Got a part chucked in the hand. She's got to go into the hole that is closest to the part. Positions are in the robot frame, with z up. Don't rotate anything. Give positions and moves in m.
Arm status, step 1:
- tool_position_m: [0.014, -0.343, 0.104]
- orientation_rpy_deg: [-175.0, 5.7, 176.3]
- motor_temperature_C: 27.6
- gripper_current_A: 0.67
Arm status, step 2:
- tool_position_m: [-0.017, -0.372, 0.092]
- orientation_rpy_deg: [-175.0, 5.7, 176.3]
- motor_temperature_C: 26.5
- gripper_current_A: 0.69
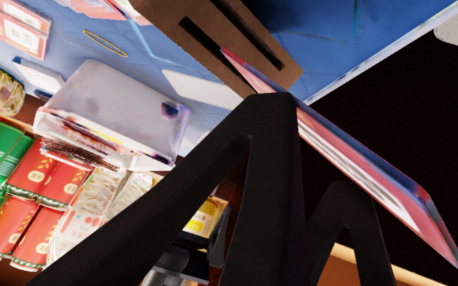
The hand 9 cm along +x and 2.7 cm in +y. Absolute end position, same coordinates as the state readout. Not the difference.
[0.073, -0.345, 0.092]
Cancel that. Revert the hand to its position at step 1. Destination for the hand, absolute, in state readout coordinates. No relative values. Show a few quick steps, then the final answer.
Now at [-0.017, -0.372, 0.092]
Move by [0.031, 0.029, 0.012]
x: -0.017 + 0.031 = 0.014
y: -0.372 + 0.029 = -0.343
z: 0.092 + 0.012 = 0.104
Final answer: [0.014, -0.343, 0.104]
